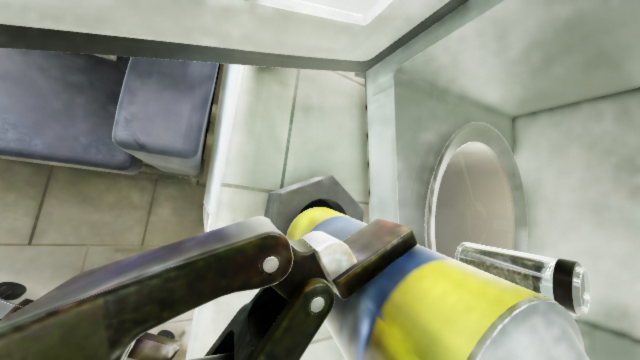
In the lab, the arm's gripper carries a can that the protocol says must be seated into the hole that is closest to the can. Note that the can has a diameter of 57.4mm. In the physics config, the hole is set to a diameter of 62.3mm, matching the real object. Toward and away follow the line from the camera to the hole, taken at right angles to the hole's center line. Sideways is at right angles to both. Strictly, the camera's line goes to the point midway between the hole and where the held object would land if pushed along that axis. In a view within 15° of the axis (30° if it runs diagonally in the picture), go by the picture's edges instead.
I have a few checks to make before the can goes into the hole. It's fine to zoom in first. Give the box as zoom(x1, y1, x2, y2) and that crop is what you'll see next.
zoom(140, 40, 460, 360)
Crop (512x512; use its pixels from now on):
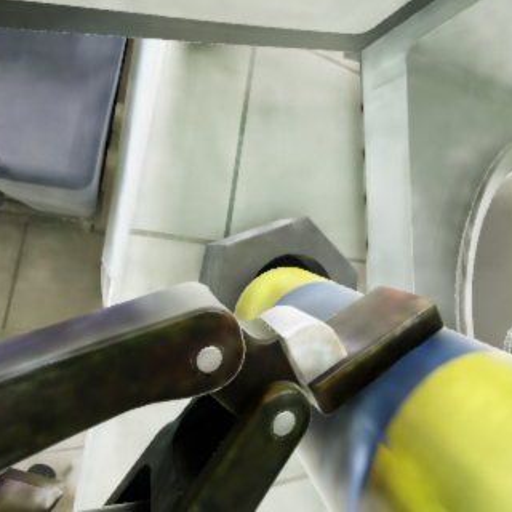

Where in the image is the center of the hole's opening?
(293, 307)

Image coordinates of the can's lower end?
(283, 318)

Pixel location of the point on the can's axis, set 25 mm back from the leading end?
(301, 334)

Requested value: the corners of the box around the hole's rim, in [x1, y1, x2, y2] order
[243, 253, 335, 362]

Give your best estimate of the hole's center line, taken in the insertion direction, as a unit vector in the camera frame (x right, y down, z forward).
[-0.51, 0.05, 0.86]

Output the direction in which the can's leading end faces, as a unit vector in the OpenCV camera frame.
[-0.36, -0.03, 0.93]

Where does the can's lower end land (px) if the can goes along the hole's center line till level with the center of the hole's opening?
(278, 316)

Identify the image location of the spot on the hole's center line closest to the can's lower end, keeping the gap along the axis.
(299, 309)

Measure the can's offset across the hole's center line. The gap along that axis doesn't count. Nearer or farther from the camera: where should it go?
farther

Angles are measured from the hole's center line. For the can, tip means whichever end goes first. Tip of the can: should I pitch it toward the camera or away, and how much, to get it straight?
Toward, 7°

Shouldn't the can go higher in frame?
Yes
